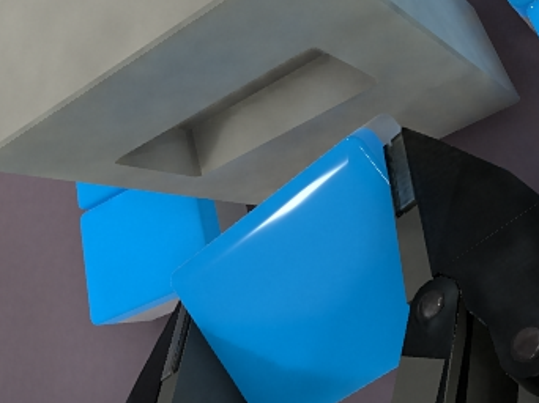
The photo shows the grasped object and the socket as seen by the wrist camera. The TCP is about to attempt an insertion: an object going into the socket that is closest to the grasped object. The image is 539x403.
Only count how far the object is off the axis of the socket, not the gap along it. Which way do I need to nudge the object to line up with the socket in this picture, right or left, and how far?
Left, 2.6 mm
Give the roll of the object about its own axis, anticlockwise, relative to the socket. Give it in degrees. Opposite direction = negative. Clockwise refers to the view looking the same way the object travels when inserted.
-0.2
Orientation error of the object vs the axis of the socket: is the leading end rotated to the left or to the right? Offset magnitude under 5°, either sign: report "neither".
Left
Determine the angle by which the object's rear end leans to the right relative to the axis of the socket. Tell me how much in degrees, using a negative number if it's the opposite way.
21.0
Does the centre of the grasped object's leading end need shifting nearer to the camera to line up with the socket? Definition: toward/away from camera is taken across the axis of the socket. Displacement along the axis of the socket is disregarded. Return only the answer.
Yes
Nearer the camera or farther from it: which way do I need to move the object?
Nearer the camera.
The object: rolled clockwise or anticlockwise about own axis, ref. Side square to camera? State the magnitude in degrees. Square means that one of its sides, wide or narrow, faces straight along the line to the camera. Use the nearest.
27.4° anticlockwise
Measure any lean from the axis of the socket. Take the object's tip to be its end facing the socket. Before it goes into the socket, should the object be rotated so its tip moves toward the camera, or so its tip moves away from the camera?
It should be rotated so its tip moves away from the camera.
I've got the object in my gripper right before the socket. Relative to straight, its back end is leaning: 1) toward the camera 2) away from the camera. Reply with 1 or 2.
2
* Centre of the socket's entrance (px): (246, 122)
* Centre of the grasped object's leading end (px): (278, 191)
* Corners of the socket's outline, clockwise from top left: (110, 162), (312, 45), (382, 81), (198, 177)
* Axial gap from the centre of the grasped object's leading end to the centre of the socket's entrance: 15.2 mm
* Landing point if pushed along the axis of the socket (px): (259, 125)
